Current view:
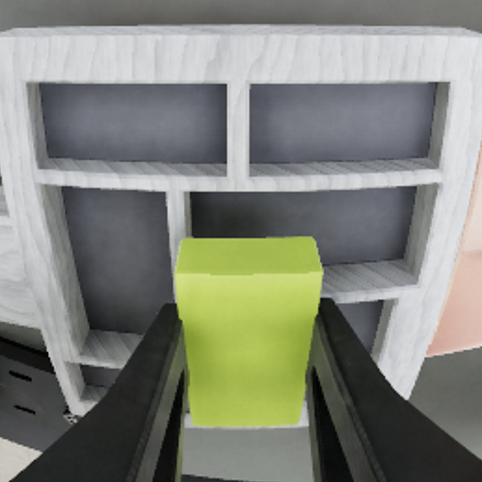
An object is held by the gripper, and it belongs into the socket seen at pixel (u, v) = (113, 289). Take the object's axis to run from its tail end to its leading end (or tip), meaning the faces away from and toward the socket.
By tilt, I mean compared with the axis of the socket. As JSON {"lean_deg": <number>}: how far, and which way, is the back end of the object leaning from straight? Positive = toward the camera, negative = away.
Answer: {"lean_deg": -2}

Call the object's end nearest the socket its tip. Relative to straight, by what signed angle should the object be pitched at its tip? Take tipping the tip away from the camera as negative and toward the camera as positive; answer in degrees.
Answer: -2°

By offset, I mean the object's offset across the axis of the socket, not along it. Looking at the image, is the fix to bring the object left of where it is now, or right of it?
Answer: The fix is to bring it left.

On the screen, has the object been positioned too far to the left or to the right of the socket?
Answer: It has been positioned too far to the right.

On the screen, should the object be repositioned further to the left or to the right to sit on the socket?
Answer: It should be repositioned further to the left.
